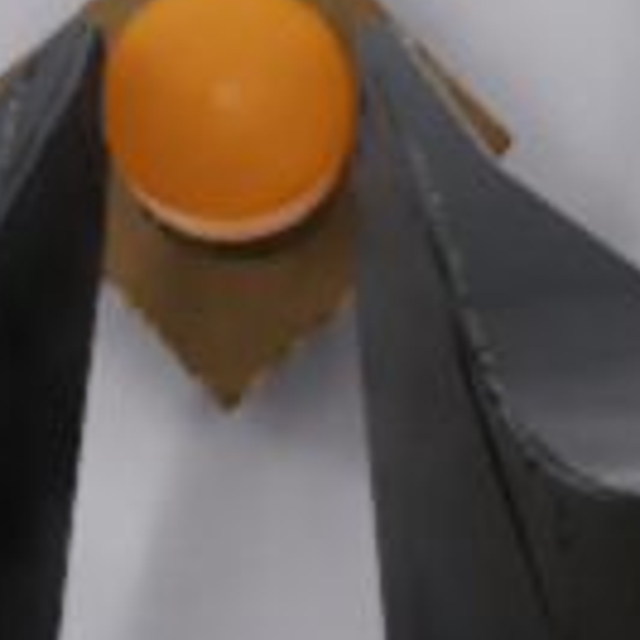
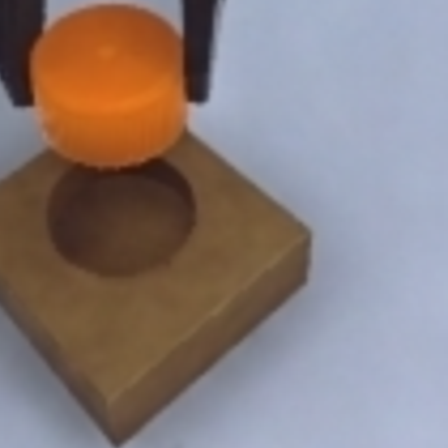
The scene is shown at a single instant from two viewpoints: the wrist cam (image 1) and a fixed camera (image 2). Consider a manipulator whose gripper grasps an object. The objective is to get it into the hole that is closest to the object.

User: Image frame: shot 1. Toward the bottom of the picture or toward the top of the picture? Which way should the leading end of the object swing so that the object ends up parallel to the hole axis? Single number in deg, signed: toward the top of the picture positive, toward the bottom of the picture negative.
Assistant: -0.9

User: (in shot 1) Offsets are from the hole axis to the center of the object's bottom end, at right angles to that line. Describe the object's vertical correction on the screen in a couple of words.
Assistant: Move it up

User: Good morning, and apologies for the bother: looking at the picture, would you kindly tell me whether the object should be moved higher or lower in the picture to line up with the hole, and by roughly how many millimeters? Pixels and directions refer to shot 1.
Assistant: Higher, by 2 mm

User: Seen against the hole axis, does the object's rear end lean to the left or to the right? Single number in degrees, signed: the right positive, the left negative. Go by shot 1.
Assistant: -1.1
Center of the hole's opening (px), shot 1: (241, 147)
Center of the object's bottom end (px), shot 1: (229, 122)
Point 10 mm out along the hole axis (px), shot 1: (240, 125)
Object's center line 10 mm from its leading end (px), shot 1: (225, 96)
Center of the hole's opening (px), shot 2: (120, 209)
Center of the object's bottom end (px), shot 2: (113, 108)
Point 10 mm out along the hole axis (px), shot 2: (113, 169)
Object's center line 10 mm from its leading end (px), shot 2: (107, 57)
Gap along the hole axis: 21 mm
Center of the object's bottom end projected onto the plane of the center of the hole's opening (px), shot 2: (126, 197)
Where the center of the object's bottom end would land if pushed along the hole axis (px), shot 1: (232, 169)
